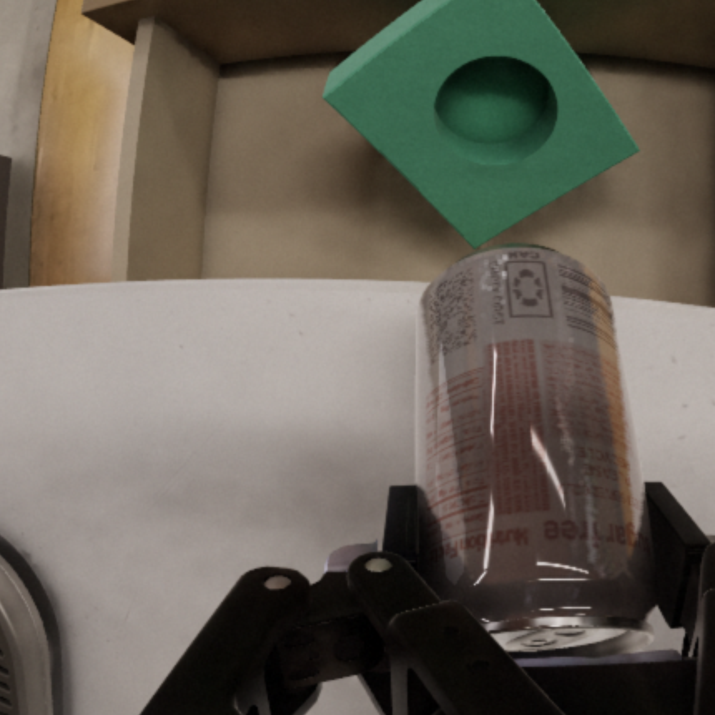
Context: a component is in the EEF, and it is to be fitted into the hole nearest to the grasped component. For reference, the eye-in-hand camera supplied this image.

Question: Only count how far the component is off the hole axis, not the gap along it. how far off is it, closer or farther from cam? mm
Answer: closer, 4.4 mm
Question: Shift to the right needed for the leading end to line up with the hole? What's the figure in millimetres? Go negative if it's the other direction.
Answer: 9.7
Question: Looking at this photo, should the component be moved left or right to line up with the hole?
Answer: It should be moved right.
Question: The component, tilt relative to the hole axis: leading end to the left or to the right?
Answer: right
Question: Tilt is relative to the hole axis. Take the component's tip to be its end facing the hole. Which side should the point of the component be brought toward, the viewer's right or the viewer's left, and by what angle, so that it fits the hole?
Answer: The viewer's left, 3.6°
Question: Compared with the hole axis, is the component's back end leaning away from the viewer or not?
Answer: yes
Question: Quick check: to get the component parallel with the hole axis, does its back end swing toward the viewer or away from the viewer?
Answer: toward
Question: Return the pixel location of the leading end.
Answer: [511, 295]
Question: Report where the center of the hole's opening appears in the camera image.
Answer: [496, 112]
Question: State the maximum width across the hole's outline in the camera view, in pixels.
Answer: 124
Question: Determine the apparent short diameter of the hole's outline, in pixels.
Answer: 109
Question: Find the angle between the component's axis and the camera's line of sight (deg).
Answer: 49.8
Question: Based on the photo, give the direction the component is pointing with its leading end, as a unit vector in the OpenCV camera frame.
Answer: [0.00, -0.91, 0.42]
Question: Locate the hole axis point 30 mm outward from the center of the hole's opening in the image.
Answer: [503, 138]
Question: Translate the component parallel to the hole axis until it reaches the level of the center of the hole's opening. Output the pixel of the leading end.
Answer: [474, 108]
